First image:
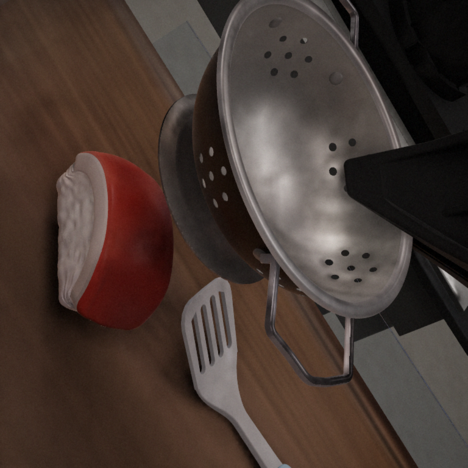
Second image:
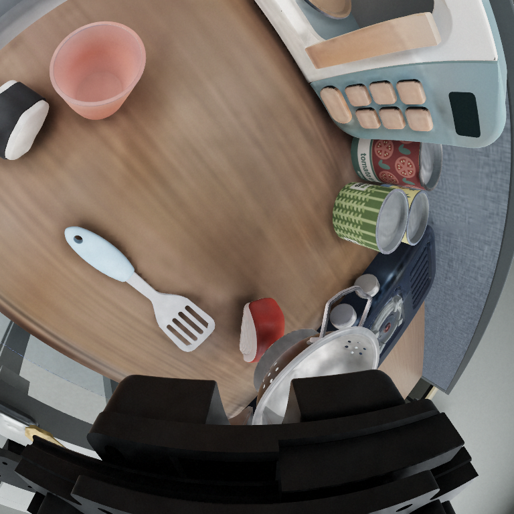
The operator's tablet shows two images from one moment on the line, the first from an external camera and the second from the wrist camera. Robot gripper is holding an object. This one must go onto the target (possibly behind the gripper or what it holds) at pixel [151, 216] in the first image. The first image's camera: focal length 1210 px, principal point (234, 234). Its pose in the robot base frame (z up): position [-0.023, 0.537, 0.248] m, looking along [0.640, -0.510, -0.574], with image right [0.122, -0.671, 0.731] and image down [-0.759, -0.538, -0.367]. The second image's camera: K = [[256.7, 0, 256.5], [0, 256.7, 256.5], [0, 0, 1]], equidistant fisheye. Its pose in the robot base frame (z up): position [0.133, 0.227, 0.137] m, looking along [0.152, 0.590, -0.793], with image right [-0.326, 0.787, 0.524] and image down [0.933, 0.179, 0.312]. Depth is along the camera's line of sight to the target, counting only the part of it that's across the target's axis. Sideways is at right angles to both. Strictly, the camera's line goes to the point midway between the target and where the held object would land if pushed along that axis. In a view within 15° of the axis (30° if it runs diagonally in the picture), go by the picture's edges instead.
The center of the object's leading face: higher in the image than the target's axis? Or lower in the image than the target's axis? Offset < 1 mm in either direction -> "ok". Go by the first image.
Lower

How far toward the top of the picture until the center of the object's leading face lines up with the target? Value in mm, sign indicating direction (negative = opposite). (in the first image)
3

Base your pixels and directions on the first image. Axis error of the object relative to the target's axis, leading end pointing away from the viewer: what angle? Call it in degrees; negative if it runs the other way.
-1

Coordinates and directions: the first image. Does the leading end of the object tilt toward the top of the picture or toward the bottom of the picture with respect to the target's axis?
Up

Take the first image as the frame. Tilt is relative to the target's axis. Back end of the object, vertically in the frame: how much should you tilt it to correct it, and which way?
7°, up
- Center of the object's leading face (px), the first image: (222, 188)
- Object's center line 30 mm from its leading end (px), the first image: (303, 159)
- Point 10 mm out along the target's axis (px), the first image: (174, 204)
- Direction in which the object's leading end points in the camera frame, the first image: [-0.79, 0.26, 0.55]
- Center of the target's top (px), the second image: (270, 345)
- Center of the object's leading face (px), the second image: (291, 365)
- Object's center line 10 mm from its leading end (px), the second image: (299, 373)
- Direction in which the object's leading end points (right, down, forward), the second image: [-0.45, -0.24, 0.86]
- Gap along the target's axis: 29 mm
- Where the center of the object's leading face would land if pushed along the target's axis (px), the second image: (268, 343)
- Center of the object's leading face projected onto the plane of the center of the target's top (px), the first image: (156, 224)
